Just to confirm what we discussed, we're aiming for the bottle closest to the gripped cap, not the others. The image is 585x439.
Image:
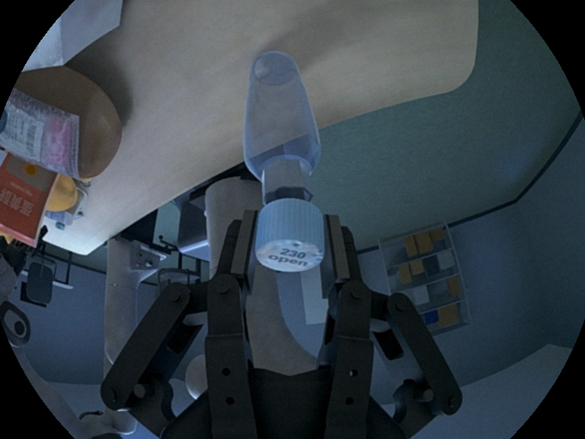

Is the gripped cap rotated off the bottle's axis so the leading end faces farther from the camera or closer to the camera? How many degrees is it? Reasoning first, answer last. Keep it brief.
If it were straight, the gripped cap would be seen about 65° from end-on
It's seen about 51° from end-on
Its tail end leans 65 - 51 = 14° closer to the camera, so its leading end points farther from the camera
Final answer: farther, 14°
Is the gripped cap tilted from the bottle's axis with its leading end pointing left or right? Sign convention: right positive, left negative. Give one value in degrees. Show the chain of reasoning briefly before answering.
Leading end at (290, 220)
20 mm back along its center line: (289, 253)
If it were straight, that would be at (295, 257)
The difference has a component of 4.8 px left
At about 2.09 px/mm, that's 4.8 / 2.09 = 2.3 mm
Its tail end leans asin(2.3 / 20) = 7° that way, so its leading end points right
Final answer: 7
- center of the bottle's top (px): (287, 200)
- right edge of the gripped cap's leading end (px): (323, 219)
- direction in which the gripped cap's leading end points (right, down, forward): [0.02, -0.78, 0.63]
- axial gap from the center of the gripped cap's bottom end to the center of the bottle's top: 12.7 mm
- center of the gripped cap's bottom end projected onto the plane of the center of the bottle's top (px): (288, 199)
